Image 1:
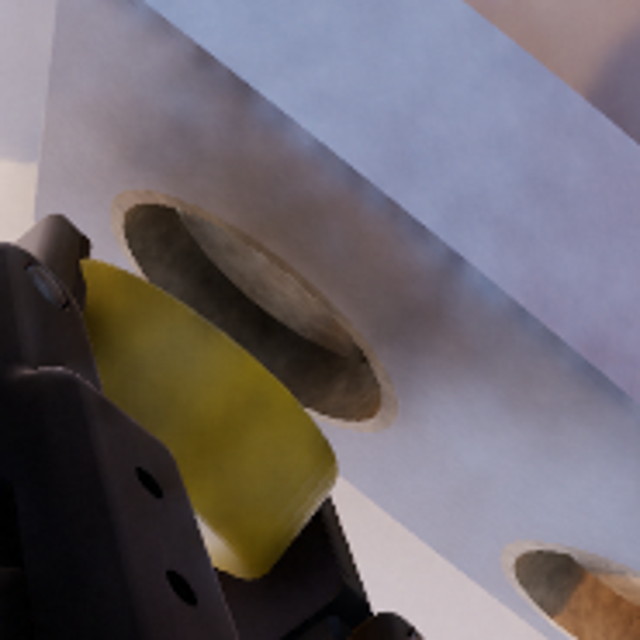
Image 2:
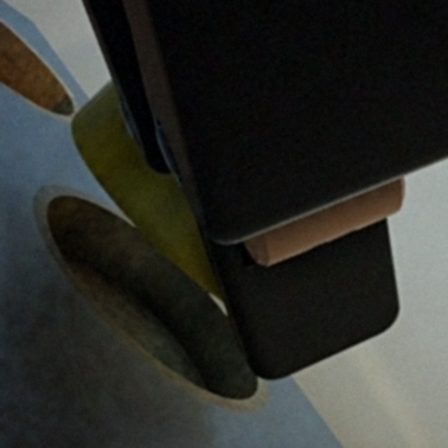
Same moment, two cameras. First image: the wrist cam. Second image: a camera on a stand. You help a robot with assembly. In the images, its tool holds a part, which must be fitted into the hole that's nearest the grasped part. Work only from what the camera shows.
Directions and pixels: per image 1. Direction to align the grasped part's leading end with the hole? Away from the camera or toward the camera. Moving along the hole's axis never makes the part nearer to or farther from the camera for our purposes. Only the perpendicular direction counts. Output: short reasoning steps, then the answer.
Image 1: leading end at [203, 372], hole at [247, 318]
Image 2: leading end at [180, 224], hole at [159, 294]
Let g be the gap along the axis, d the offset away from image 1's camera, and s the offset to the right in image 1
s ≈ 0.0 mm
In image 1 it looks 8.4 mm out along the axis: 0.95 g + 0.32 d = 8.4
In image 2 it looks -5.1 mm across the axis (down is positive): 0.55 d - 0.84 s = -5.1
Solving: g = 12.0 mm, d = -9.3 mm
So: Away

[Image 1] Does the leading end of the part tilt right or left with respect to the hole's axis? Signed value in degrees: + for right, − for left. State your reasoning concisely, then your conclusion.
Leading end at [203, 372]
10 mm back along its center line: [149, 434]
If it were straight, that would be at [150, 434]
The difference has a component of 0.6 px left
At about 8.44 px/mm, that's 0.6 / 8.44 = 0.1 mm
Its rear end leans asin(0.1 / 10) = 1° that way, so its leading end points right
So: 1

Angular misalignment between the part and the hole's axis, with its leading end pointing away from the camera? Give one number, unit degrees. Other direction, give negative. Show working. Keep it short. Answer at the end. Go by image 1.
If it were straight, the part would be seen about 75° from end-on
It's seen about 76° from end-on
Its rear end leans 76 - 75 = 1° away from the camera, so its leading end points toward the camera
So: -1
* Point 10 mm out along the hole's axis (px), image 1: [200, 375]
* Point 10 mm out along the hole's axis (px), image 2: [205, 250]
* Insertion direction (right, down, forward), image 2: [-0.72, 0.69, 0.04]
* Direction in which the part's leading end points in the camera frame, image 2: [-0.73, 0.69, 0.04]
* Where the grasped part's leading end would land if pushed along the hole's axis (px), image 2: [122, 281]
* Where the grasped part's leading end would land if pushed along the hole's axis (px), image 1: [262, 300]
